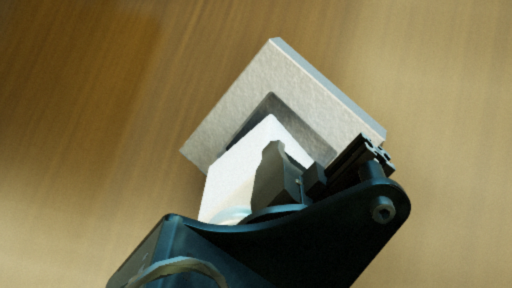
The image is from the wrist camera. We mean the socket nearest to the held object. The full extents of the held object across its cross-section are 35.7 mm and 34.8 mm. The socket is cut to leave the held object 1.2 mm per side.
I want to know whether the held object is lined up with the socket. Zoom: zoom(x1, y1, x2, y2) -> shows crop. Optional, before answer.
zoom(150, 38, 400, 288)
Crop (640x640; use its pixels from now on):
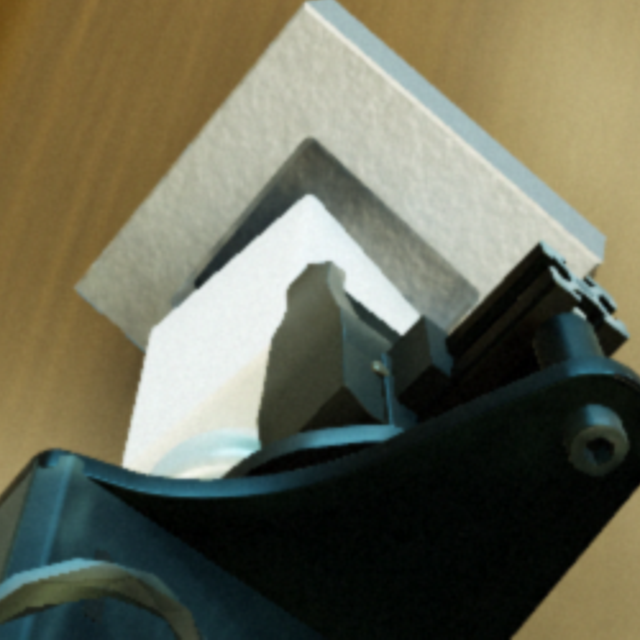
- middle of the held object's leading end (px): (301, 343)
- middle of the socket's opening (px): (321, 299)
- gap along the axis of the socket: 5 mm
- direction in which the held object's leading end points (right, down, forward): [0.08, -0.30, 0.95]

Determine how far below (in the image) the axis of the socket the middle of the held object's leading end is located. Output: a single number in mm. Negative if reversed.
6

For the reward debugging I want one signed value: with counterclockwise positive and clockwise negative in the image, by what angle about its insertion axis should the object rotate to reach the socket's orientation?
8°
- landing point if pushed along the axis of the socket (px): (307, 335)

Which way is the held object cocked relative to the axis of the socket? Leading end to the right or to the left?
left

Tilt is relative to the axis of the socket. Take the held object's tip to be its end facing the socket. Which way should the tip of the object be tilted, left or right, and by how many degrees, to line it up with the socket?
Right, 9 degrees
